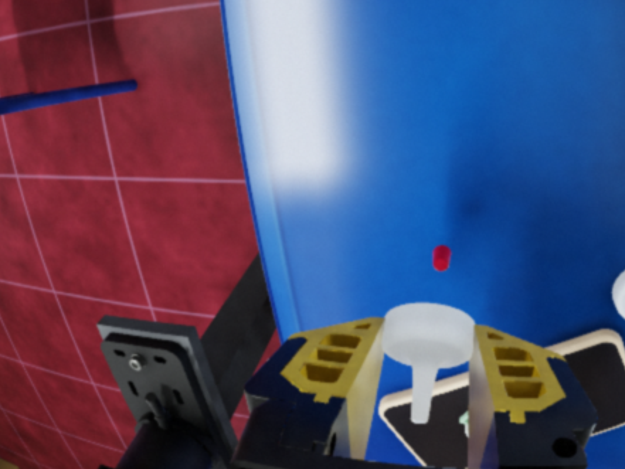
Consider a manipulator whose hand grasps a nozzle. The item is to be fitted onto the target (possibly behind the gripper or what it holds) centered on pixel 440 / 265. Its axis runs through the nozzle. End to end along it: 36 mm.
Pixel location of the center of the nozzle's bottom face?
(429, 323)

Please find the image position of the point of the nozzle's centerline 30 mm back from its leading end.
(421, 404)

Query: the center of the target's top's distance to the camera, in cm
22.6 cm

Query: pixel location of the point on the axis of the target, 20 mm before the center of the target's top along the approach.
(438, 291)

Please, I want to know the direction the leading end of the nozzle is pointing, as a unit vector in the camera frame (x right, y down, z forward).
[0.12, -0.74, 0.66]

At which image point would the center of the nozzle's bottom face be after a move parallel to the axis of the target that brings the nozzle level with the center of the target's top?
(437, 256)

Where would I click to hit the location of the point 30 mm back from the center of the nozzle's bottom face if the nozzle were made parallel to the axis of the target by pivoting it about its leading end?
(422, 383)

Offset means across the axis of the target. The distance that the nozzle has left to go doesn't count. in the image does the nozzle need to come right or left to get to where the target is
right

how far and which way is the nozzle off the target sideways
2.0 mm left

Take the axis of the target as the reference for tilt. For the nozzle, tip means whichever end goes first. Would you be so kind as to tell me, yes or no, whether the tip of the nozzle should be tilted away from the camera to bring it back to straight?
Yes

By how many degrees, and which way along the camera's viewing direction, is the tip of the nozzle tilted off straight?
26.2° toward the camera

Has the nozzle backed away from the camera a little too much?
No

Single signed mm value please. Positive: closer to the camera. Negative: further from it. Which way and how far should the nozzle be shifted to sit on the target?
-4.3
